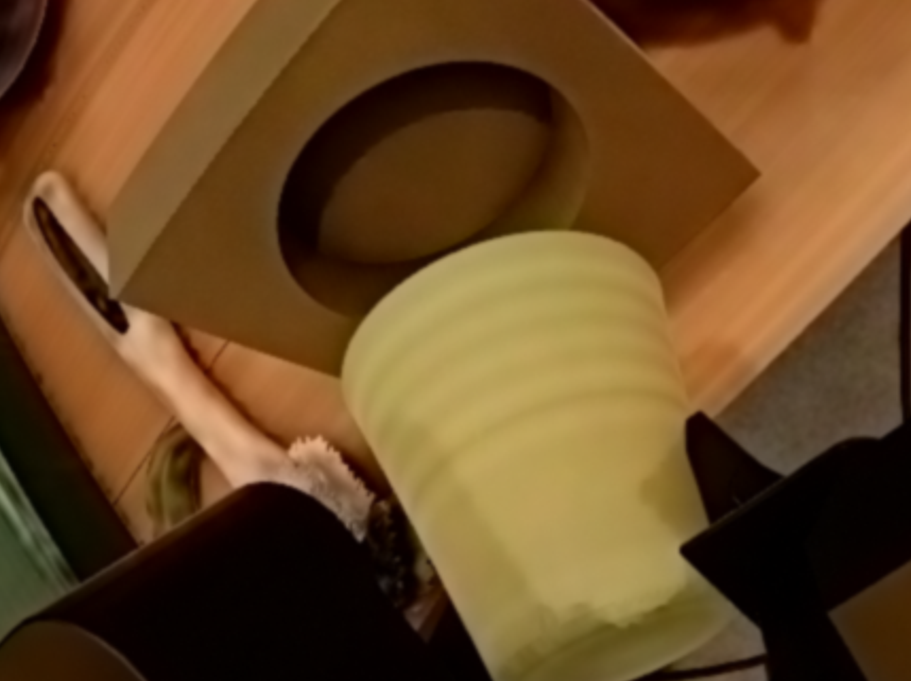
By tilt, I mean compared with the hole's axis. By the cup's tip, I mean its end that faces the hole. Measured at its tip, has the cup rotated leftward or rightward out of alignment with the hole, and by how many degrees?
Rightward, 5°

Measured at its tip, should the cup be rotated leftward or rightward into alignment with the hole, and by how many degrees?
Leftward, 5°

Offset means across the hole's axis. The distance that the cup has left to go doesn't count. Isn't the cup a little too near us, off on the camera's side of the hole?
No
